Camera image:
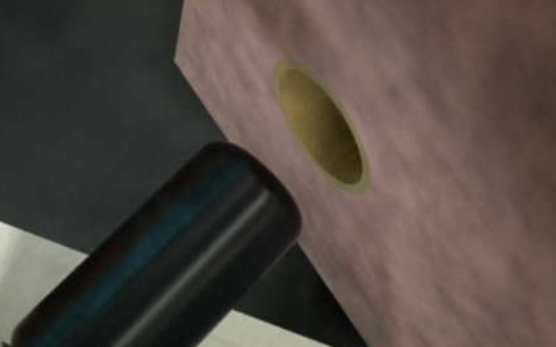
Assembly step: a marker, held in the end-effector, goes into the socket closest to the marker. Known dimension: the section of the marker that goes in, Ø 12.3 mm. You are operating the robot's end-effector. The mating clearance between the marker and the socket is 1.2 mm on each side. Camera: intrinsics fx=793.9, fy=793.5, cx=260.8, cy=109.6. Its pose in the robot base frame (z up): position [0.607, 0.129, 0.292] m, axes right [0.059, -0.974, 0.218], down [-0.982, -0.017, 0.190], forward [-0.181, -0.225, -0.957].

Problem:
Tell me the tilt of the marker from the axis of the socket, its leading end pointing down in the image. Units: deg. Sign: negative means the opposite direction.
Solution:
-12
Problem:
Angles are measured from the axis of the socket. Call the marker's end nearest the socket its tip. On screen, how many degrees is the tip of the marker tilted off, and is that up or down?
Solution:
12°, up
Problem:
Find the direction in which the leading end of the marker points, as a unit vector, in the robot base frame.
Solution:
[0.64, -0.72, -0.26]
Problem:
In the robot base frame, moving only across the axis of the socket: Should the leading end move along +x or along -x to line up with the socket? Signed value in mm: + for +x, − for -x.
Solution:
-3
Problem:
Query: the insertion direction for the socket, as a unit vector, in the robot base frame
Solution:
[0.47, -0.85, -0.22]
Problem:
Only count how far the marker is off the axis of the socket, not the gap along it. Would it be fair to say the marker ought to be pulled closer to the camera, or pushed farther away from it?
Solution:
pushed
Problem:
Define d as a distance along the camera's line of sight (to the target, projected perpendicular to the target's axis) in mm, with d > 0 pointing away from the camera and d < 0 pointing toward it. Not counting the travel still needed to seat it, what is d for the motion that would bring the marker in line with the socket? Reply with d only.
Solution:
10
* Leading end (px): (263, 179)
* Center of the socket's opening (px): (319, 127)
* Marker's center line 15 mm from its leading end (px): (146, 297)
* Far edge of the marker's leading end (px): (249, 187)
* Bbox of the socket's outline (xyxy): [279, 68, 362, 184]
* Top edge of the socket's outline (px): (283, 71)
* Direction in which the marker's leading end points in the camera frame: [0.68, -0.66, 0.30]
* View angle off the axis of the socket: 69 degrees
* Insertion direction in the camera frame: [0.81, -0.49, 0.31]
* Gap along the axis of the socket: 12 mm
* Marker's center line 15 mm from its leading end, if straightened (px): (124, 268)
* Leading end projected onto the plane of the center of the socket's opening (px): (357, 118)
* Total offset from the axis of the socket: 10 mm
